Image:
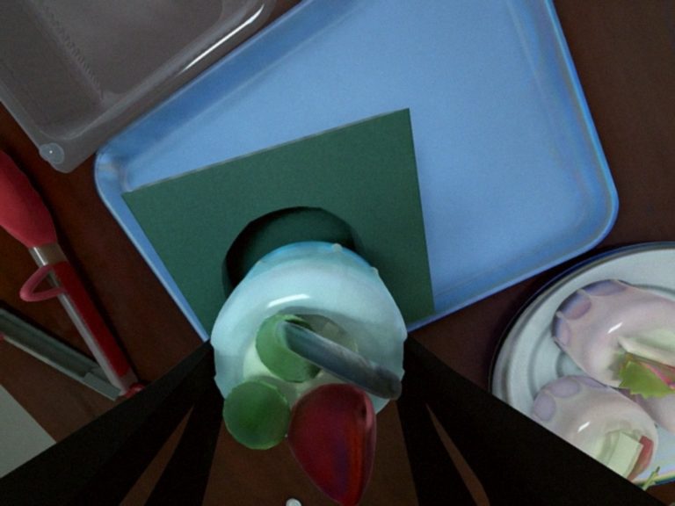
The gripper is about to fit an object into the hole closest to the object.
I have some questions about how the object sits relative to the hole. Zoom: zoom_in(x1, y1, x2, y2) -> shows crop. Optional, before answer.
zoom_in(120, 86, 540, 506)
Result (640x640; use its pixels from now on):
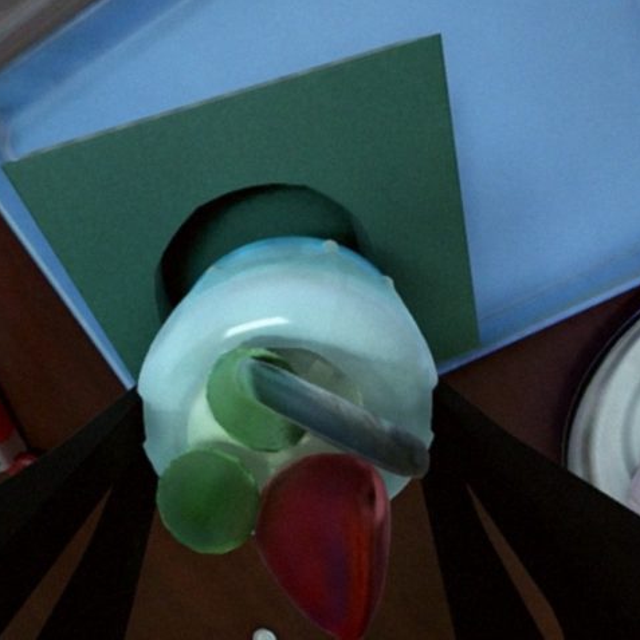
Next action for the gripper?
Swing the object's back end 10.4° to the right and 7.5° further from the camera, pivoting on its leading end. Shift the object 0.8 mm to the left and 10.6 mm nearer to the camera. Then slide it straight in.
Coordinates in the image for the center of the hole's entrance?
[273, 292]
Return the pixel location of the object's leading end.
[294, 346]
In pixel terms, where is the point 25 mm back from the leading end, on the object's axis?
[292, 401]
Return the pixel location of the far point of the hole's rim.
[301, 376]
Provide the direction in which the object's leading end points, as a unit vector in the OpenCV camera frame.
[-0.06, -0.31, 0.95]
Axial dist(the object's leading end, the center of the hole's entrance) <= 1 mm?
No
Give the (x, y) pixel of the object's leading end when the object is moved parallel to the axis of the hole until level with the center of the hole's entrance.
[285, 319]
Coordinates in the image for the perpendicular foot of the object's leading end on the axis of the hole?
[281, 317]
